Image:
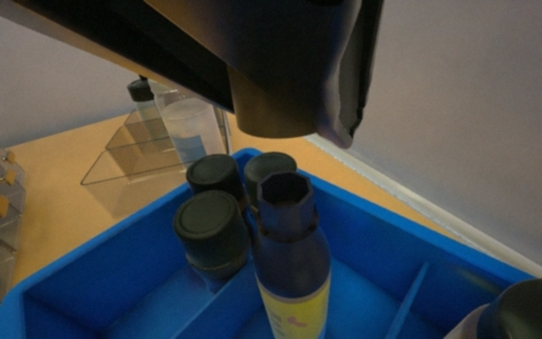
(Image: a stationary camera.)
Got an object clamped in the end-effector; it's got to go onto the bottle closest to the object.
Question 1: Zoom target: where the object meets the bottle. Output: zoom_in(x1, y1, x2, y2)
zoom_in(170, 30, 370, 230)
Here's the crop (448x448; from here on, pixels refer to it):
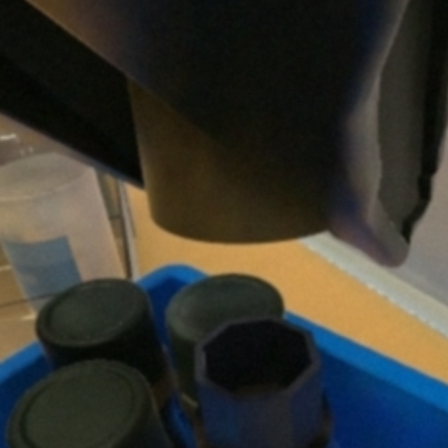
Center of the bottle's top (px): (255, 354)
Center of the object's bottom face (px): (257, 202)
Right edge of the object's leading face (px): (365, 194)
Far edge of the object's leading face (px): (252, 173)
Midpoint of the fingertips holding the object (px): (353, 150)
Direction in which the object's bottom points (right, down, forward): [0.09, 0.86, 0.51]
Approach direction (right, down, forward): [0.11, 0.79, 0.61]
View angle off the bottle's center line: 47°
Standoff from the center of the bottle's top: 27.0 mm
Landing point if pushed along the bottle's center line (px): (270, 359)
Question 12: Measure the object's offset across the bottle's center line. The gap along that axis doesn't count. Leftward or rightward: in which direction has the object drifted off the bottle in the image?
Rightward
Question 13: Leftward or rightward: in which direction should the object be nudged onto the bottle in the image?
Leftward
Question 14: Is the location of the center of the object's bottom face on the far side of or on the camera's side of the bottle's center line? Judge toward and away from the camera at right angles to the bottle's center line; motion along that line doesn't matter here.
Camera's side
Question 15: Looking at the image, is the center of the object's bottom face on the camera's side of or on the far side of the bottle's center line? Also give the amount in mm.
1.4 mm to the camera's side
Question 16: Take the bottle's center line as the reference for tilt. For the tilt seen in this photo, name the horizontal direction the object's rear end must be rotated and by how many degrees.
Left, 2°
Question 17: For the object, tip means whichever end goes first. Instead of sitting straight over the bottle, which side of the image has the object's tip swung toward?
Left
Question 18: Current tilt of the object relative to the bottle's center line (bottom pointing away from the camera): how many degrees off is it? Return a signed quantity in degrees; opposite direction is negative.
-7
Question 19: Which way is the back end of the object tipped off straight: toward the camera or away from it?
The back end is tipped away from the camera.
